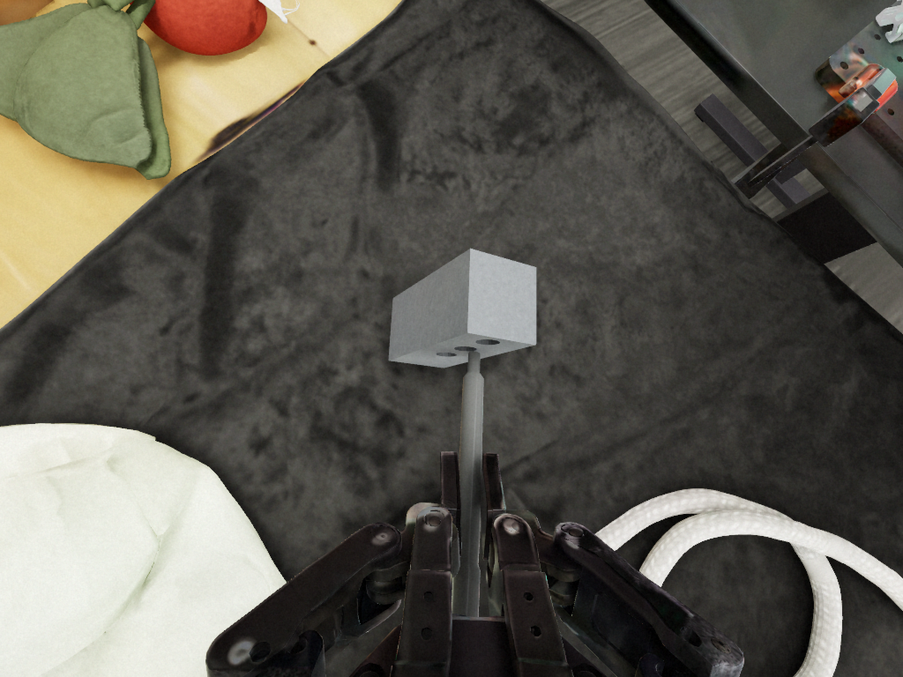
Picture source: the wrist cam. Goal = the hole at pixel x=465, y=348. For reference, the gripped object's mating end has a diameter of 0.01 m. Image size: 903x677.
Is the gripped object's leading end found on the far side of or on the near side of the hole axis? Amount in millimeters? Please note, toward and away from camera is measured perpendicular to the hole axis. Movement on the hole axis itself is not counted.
Unclear from this view: somewhere between 0.0 mm and 10.0 mm to the far side. I'd look again from closer, or from another side.
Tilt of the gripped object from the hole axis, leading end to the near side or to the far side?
far side
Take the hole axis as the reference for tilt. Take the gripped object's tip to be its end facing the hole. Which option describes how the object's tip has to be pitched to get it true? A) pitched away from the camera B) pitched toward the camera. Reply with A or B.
B
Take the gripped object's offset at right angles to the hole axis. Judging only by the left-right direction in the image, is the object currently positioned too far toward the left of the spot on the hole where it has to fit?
No
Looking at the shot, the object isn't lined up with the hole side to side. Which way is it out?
Right
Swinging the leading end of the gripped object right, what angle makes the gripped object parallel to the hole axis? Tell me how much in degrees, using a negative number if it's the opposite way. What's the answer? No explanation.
0
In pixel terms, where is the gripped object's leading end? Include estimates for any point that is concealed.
(474, 354)
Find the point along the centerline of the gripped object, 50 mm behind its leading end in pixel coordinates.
(470, 455)
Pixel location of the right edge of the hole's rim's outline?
(476, 349)
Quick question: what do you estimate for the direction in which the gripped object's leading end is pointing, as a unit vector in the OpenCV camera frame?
[0.06, -0.89, 0.46]
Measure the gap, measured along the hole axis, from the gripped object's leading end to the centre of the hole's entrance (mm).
1.3 mm
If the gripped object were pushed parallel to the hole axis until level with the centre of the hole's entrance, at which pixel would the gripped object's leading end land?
(474, 351)
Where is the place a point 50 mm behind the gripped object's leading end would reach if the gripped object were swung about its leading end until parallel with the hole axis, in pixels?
(471, 457)
